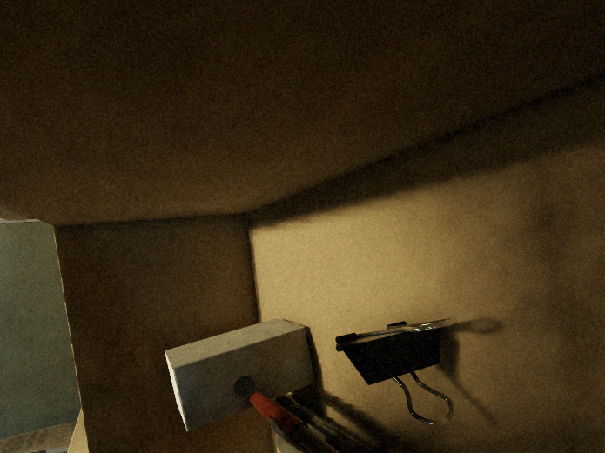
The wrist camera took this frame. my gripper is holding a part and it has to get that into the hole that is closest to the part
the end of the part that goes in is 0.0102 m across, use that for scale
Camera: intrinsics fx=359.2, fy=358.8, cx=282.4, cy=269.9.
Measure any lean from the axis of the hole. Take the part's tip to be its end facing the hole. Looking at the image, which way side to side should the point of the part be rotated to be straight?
Right
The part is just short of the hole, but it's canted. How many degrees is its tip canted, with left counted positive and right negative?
+3.1°
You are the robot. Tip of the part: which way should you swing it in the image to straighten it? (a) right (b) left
a
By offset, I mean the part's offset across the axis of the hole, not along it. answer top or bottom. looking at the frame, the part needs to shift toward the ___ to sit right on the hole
top
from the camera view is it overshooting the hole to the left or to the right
to the right
